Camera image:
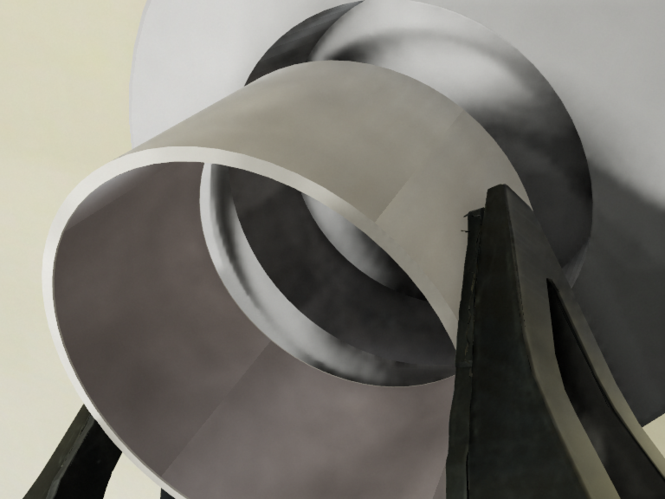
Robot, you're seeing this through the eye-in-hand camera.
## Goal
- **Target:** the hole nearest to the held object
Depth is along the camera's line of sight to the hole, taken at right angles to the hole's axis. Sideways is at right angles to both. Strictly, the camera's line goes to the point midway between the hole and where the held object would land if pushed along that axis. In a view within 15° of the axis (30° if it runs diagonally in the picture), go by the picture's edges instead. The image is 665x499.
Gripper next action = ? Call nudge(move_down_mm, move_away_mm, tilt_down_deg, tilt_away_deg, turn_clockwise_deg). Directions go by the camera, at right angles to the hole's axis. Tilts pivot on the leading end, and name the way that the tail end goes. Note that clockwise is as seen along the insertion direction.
nudge(-0.9, -12.8, -4, 0, 0)

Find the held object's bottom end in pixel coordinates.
(349, 245)

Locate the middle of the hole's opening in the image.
(389, 201)

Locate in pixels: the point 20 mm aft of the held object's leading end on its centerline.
(312, 292)

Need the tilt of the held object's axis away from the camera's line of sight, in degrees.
36

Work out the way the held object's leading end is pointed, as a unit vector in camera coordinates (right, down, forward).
[0.39, -0.46, 0.80]

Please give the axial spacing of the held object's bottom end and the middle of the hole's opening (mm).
3.7

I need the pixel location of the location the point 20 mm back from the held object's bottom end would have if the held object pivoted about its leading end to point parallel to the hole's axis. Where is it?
(306, 288)

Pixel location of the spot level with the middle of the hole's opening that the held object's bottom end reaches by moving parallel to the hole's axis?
(356, 239)

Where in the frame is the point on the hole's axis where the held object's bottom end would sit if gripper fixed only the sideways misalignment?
(382, 208)
